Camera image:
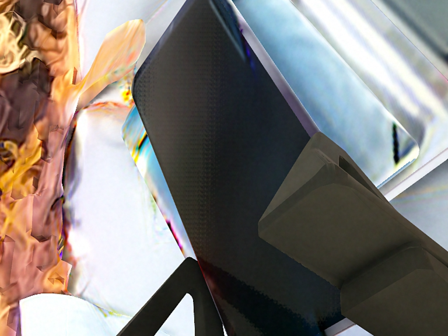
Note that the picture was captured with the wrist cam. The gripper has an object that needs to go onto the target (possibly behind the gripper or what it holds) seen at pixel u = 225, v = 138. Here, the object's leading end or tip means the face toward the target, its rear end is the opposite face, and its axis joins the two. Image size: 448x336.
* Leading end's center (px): [234, 154]

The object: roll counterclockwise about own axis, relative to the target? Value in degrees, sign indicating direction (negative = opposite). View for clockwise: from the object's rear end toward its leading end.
-1
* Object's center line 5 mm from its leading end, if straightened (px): [227, 154]
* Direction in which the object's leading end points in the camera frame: [0.69, 0.10, 0.71]

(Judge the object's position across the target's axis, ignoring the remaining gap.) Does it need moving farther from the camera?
Yes.
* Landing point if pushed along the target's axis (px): [263, 154]

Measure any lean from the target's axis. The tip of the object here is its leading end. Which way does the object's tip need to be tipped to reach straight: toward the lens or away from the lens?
Away from the lens, by 4°.

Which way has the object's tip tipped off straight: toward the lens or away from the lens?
Toward the lens, by 4°.
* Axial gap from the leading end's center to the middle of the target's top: 23.9 mm
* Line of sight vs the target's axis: 41°
